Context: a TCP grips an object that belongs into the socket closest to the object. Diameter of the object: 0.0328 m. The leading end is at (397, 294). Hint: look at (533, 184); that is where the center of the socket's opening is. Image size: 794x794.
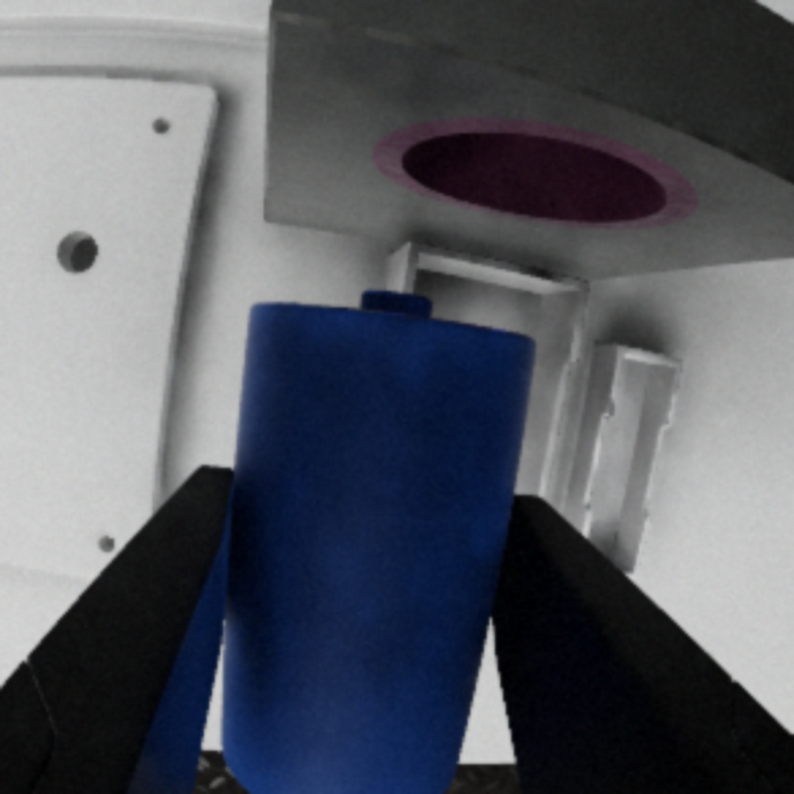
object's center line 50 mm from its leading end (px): (347, 686)
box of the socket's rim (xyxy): [401, 132, 667, 222]
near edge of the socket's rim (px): (554, 138)
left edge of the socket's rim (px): (400, 164)
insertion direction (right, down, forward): [0.15, -0.98, -0.15]
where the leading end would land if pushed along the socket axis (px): (419, 149)
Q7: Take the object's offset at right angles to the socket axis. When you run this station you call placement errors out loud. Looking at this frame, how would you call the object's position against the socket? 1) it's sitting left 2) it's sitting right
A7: 1
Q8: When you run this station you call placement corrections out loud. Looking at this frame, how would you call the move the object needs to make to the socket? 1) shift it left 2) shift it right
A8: 2
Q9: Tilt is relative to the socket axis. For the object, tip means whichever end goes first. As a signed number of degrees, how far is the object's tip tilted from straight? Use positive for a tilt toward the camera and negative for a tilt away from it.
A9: +2°
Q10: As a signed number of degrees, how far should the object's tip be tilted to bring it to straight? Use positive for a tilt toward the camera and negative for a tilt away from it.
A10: -2°
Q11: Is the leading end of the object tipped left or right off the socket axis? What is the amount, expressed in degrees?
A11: left, 1°
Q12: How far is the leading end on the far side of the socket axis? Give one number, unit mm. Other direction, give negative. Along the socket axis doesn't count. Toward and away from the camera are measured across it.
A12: -6.7
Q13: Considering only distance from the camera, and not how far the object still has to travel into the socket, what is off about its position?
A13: It is too close to the camera
